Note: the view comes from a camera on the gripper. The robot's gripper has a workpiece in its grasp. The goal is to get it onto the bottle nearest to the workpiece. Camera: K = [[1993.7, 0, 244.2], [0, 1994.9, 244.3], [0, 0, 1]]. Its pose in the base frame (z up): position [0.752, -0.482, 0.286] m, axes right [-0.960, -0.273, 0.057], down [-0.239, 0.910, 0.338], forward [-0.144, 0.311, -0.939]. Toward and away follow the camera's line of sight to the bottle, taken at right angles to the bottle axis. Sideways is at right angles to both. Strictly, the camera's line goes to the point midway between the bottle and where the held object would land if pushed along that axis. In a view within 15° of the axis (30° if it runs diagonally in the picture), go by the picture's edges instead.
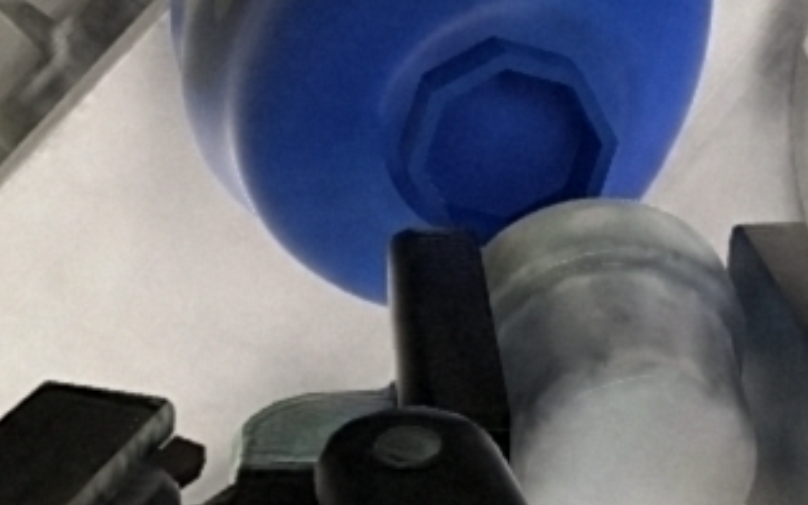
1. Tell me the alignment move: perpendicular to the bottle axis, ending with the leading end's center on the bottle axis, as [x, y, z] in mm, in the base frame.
[7.4, -8.8, 0.0]
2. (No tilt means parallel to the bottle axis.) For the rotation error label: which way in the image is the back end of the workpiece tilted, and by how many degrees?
Left, 7°
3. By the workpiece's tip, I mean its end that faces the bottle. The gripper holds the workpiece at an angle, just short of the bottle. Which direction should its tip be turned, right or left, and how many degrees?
Left, 7 degrees
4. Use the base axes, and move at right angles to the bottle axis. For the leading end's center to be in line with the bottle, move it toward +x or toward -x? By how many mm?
+x, 7.4 mm
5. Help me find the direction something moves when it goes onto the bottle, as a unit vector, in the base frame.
[0.00, 0.00, -1.00]
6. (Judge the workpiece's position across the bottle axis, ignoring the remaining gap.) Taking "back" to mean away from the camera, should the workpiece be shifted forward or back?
forward
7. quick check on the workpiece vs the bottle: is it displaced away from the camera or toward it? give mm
away from the camera, 11.4 mm
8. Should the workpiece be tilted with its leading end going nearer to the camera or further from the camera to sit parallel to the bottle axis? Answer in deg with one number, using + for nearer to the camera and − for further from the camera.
-5
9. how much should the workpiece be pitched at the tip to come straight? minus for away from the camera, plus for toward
-5°
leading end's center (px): [590, 319]
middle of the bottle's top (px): [513, 157]
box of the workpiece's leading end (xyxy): [449, 194, 732, 436]
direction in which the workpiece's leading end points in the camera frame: [0.00, -0.47, 0.88]
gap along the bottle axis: 14.4 mm
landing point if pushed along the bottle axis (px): [557, 262]
